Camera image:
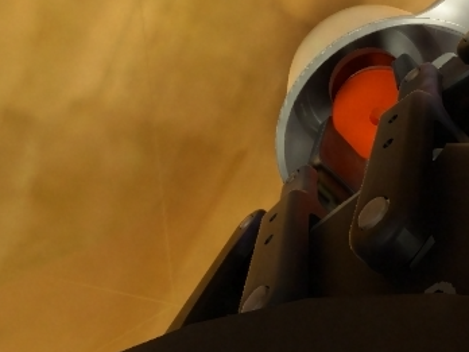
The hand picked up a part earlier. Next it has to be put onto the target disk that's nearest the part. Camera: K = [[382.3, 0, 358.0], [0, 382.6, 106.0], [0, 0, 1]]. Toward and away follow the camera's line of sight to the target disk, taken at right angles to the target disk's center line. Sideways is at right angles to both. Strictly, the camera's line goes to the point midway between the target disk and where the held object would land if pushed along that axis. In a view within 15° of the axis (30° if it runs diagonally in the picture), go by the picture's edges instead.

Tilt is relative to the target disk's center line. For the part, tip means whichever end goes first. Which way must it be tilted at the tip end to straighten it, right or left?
left

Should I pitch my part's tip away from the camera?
No.

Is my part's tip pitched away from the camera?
Yes.
